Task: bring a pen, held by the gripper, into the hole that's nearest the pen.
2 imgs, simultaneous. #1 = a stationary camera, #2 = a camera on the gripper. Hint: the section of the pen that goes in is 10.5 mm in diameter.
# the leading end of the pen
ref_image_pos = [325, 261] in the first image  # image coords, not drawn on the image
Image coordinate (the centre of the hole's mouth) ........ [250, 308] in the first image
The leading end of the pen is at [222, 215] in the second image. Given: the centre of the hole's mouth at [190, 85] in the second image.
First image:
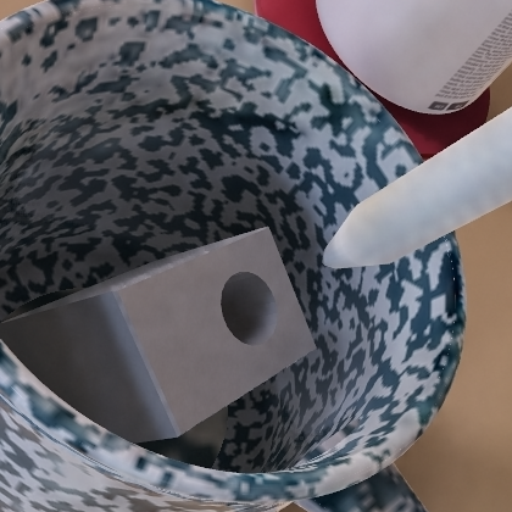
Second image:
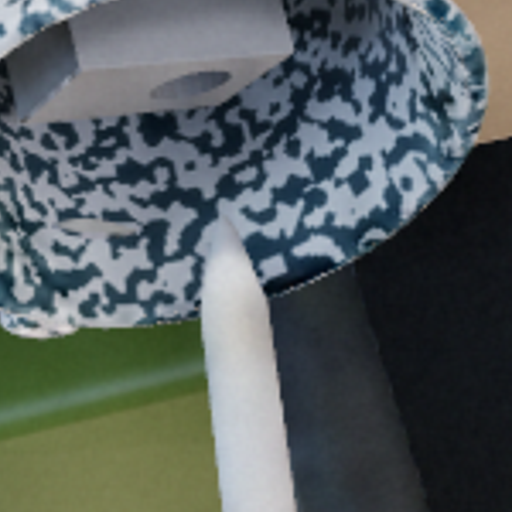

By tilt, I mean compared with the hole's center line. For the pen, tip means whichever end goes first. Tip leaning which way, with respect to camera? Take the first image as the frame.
Away from the camera.
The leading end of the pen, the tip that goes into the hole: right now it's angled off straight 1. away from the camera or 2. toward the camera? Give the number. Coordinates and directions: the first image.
1
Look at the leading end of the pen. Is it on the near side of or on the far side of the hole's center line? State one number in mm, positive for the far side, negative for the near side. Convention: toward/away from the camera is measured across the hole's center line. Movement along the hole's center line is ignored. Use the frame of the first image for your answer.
-4.1
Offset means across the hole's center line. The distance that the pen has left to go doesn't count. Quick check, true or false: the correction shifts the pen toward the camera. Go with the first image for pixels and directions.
False
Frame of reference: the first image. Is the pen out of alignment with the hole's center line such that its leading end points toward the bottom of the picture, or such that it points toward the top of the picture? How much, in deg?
8 degrees down
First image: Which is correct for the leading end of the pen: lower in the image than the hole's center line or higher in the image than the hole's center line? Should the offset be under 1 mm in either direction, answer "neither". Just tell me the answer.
higher
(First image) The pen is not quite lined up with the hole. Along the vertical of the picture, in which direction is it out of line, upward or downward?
Upward
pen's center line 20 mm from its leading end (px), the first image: [391, 224]
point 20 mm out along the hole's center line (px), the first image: [329, 289]
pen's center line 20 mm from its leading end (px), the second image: [236, 330]
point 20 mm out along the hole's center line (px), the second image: [217, 197]
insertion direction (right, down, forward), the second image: [-0.21, -0.95, 0.22]
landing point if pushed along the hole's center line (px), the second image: [187, 75]
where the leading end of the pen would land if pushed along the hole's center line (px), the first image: [227, 287]
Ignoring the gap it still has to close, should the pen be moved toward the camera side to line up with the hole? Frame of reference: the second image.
No
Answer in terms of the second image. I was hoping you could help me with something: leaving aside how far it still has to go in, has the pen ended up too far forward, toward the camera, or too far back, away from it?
forward
